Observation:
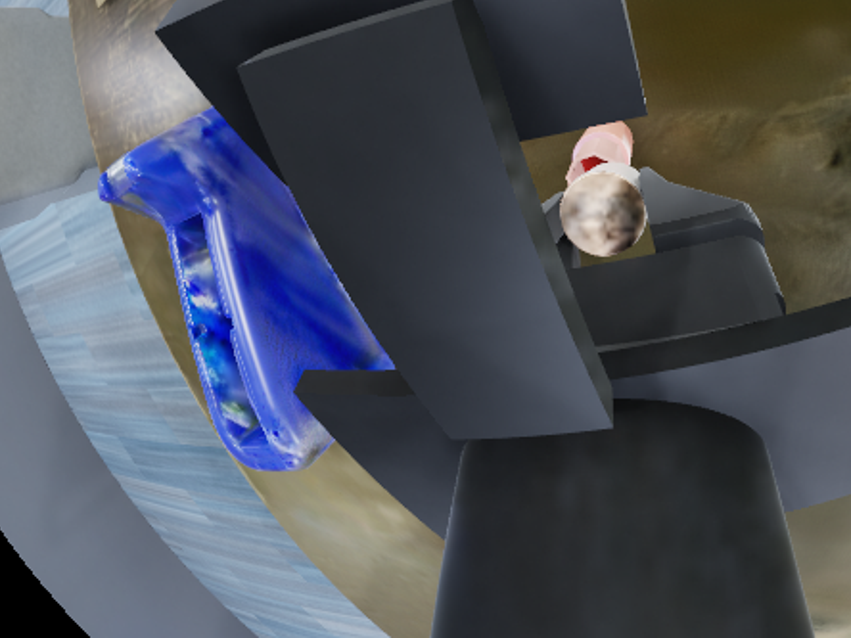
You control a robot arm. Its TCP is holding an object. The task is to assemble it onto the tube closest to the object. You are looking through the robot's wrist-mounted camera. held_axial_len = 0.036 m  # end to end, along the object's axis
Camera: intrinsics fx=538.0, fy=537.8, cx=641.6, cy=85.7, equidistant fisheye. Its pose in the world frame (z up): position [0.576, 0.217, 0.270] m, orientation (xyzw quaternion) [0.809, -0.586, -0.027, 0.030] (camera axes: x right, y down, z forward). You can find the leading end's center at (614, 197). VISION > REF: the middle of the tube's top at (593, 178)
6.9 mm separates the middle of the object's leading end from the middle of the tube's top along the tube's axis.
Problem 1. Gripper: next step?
Tilt the object's tail end 4° right and 8° away from the camera, pivoting on its leading end. Move the object 9.1 mm left and 2.7 mm towards the camera. Then guide it straight on.

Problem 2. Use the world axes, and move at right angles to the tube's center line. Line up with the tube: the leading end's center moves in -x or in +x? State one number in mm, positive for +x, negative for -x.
2.4

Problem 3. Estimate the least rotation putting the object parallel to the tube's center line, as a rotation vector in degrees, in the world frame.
[5, -7, 0]

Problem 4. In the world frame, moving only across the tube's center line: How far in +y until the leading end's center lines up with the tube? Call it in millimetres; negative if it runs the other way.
9.2

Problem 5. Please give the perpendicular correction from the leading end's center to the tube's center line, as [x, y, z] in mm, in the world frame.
[2.4, 9.2, 0.0]

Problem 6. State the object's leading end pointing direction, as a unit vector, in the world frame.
[-0.13, -0.08, -0.99]
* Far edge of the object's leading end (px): (603, 231)
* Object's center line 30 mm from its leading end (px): (604, 211)
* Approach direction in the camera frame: [0.01, -0.08, 1.00]
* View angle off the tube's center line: 15°
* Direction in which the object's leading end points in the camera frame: [0.05, 0.07, 1.00]
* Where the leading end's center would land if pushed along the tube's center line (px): (615, 192)
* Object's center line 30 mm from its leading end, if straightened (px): (608, 225)
